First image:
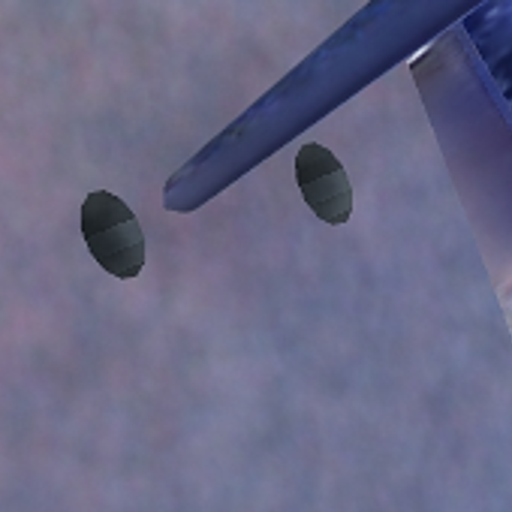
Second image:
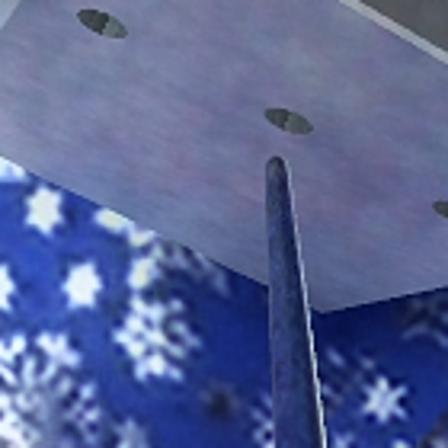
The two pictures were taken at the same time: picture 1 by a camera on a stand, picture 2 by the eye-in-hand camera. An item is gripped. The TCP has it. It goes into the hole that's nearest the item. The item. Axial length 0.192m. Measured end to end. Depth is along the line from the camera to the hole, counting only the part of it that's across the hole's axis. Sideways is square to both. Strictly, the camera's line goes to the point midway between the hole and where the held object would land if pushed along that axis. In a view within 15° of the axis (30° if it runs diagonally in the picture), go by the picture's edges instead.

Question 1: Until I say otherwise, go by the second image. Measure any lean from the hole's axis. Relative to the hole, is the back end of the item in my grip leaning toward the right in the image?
Yes

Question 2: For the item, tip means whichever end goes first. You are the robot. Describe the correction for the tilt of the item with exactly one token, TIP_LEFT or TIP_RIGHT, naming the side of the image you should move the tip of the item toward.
TIP_RIGHT

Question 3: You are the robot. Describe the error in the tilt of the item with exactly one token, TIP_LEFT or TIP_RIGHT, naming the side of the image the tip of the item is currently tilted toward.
TIP_LEFT

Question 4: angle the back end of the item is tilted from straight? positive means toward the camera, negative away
+10°
